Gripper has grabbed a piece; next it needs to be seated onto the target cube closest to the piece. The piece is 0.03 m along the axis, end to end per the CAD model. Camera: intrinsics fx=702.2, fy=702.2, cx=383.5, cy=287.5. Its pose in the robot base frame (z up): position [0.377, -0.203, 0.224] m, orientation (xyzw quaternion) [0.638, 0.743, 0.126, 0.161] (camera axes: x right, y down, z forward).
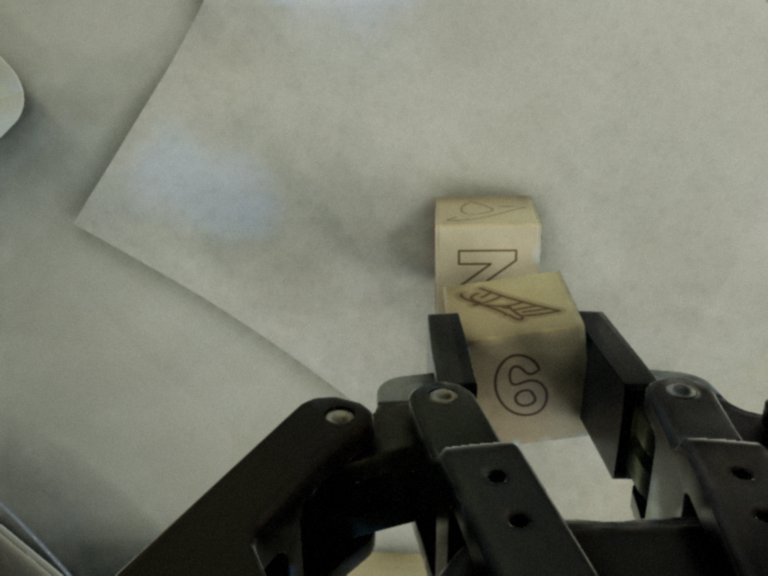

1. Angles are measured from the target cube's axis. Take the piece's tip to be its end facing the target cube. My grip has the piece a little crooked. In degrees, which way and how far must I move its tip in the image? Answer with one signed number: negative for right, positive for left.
-2°
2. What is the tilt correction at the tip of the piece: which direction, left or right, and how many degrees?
Right, 2°
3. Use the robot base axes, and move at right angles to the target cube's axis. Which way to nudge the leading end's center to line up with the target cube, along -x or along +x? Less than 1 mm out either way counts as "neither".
-x
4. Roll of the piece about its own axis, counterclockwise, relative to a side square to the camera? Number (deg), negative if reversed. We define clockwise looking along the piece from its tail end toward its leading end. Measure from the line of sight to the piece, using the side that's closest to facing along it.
-6
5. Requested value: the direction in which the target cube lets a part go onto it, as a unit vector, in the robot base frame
[0.00, 0.00, -1.00]
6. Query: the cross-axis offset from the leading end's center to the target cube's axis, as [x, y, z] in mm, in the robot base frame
[-6.6, -5.2, 0.0]
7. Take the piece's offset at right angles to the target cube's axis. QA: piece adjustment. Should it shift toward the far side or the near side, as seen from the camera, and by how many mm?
Near side, 8.0 mm
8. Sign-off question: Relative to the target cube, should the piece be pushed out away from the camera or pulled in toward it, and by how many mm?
In toward the camera, 8.0 mm
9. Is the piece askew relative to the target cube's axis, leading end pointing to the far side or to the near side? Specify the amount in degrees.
near side, 2°
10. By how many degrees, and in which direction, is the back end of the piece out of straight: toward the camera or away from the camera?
2°, away from the camera
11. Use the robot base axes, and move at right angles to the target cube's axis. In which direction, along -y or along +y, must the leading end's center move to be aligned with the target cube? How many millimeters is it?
-y, 5.2 mm
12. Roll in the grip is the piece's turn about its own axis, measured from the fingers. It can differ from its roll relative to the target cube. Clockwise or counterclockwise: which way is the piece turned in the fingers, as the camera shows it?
counterclockwise
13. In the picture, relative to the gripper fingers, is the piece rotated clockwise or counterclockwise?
It's rotated counterclockwise.
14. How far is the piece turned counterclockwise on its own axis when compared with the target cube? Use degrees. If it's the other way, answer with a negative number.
8
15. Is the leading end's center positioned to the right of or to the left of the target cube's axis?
right
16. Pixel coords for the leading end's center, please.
[506, 328]
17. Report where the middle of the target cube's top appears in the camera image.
[487, 273]
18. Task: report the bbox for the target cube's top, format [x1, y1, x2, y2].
[434, 223, 542, 320]
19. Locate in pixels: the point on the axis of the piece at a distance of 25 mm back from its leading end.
[519, 380]
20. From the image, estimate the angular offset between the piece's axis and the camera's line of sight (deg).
29°
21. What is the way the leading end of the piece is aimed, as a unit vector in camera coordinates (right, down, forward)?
[0.04, -0.42, 0.91]
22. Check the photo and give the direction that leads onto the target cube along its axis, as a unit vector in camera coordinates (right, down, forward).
[0.08, -0.39, 0.92]
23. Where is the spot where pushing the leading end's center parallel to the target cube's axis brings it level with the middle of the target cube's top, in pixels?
[500, 297]
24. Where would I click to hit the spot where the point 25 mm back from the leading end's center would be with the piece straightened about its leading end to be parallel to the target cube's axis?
[514, 377]
